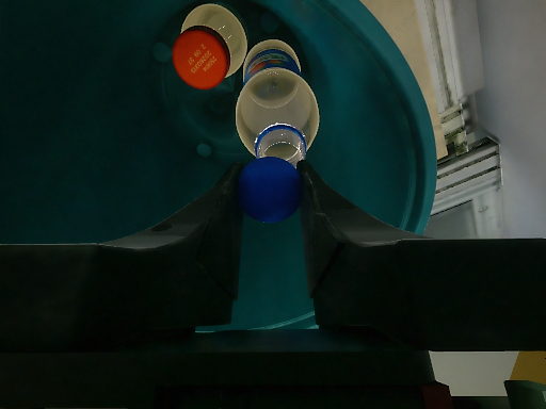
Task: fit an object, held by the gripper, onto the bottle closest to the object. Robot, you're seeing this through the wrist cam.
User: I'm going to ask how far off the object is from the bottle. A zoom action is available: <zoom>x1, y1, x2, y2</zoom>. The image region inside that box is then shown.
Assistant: <zoom>210, 110, 340, 240</zoom>
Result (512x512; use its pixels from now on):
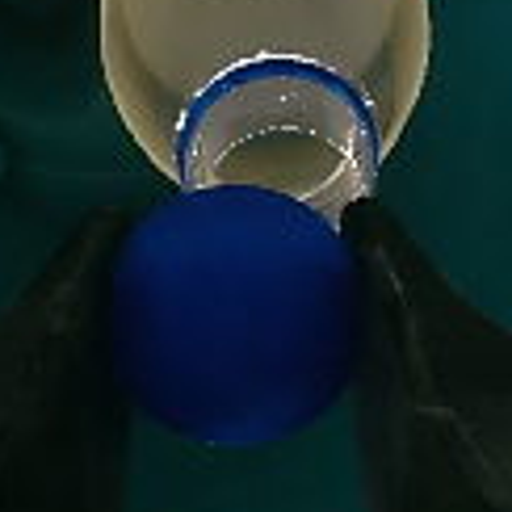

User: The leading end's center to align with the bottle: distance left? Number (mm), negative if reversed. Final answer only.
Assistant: -7.3

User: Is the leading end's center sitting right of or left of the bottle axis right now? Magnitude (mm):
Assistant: left, 7.3 mm

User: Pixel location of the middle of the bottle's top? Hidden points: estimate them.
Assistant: [282, 201]

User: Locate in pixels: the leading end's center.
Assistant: [234, 295]

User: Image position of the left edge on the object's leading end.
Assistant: [114, 303]

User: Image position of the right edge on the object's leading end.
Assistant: [356, 286]

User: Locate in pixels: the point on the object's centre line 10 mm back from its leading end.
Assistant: [235, 338]

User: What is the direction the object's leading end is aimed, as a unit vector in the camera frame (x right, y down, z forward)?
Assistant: [-0.02, -0.57, 0.82]

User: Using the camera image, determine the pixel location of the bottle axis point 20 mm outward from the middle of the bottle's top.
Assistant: [291, 279]

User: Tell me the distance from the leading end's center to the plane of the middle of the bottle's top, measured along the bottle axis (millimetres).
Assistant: 23.2 mm

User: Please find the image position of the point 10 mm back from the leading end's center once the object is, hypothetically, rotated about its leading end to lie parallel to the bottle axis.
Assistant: [236, 342]

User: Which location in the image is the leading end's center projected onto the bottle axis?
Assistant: [292, 293]

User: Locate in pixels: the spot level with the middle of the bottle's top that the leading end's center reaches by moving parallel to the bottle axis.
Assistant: [231, 203]
